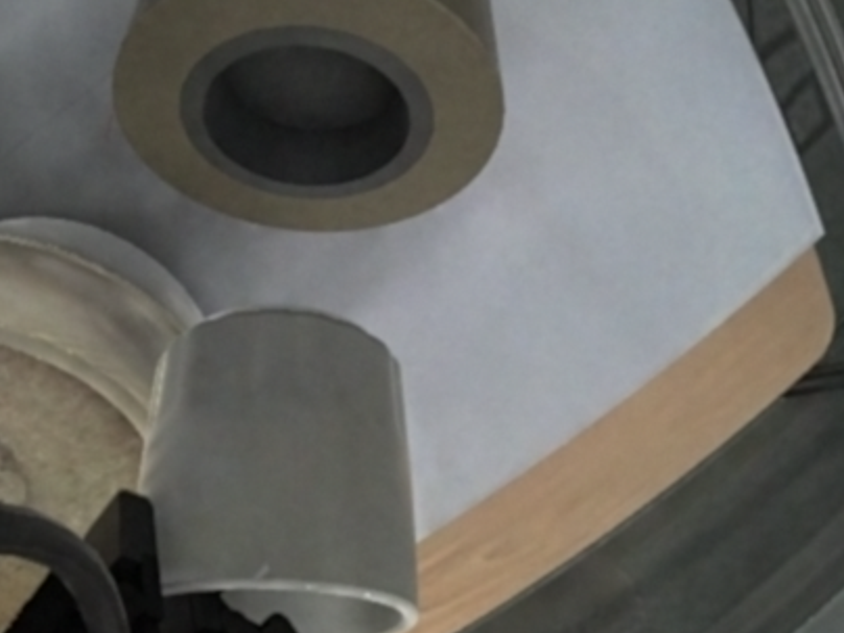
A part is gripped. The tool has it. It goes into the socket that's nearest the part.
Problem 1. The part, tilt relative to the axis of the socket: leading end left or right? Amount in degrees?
Left, 3°

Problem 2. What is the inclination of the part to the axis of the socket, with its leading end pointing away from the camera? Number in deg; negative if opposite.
+9

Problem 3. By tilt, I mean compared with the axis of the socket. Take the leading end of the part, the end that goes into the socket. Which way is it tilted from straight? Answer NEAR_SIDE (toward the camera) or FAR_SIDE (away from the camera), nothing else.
FAR_SIDE
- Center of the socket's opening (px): [305, 122]
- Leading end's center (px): [280, 367]
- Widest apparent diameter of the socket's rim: 209 px
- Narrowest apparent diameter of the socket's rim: 140 px
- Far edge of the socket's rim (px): [299, 185]
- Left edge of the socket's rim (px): [201, 112]
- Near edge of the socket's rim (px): [313, 45]
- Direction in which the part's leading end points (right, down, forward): [0.02, -0.75, 0.66]
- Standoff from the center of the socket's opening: 83 mm
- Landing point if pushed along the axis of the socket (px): [305, 123]
